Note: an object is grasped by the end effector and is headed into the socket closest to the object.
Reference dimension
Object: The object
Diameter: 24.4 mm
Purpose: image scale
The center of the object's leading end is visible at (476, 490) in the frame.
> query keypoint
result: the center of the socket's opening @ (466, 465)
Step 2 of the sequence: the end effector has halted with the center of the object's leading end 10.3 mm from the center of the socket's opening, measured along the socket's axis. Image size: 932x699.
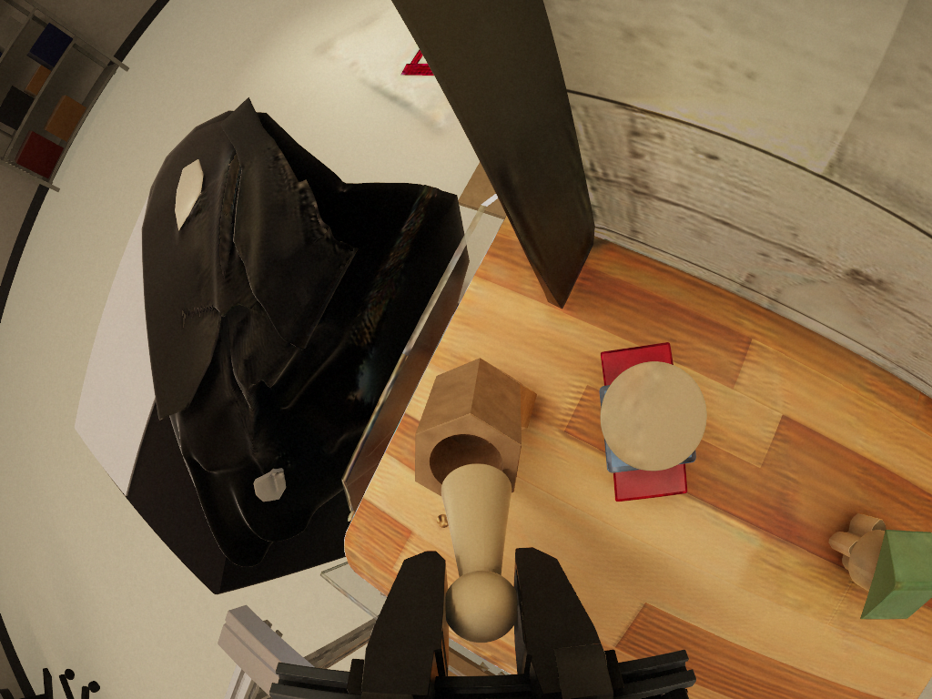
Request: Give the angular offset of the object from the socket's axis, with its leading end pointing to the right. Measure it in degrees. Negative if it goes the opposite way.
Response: -6
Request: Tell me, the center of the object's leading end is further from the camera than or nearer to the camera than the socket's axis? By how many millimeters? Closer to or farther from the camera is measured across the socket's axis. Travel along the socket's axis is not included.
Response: Further, 2.7 mm
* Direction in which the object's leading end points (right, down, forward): [-0.01, -0.39, 0.92]
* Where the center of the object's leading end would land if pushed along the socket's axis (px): (478, 472)
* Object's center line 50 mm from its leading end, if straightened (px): (461, 606)
